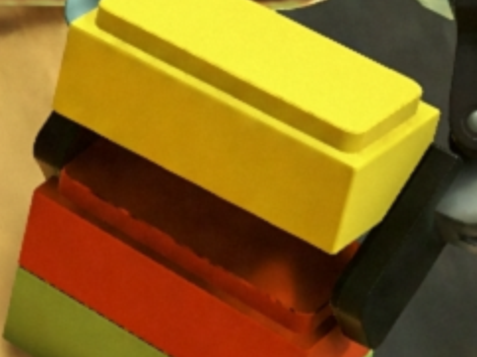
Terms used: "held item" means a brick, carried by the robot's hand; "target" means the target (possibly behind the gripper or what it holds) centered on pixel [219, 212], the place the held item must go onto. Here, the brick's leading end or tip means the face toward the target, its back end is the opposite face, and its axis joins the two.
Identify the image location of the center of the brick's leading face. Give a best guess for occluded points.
[234, 153]

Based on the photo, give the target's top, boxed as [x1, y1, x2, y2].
[54, 109, 384, 320]

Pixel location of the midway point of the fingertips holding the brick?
[182, 276]

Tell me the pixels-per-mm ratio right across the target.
5.3

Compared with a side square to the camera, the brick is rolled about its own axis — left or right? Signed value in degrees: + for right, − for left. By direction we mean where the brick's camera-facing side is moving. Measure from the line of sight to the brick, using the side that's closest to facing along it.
-25.2

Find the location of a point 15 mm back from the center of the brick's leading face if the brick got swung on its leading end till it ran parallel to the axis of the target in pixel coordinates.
[249, 91]

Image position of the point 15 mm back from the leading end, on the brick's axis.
[251, 85]

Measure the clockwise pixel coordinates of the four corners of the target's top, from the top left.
[54, 170], [134, 109], [384, 255], [308, 320]

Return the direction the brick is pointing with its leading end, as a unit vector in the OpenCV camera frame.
[-0.21, 0.83, 0.52]

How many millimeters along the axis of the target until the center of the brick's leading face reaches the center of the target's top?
15 mm

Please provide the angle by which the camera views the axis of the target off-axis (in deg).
51.4

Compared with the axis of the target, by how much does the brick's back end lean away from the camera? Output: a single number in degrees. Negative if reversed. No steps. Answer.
7.8

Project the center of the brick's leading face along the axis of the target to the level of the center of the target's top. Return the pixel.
[219, 212]
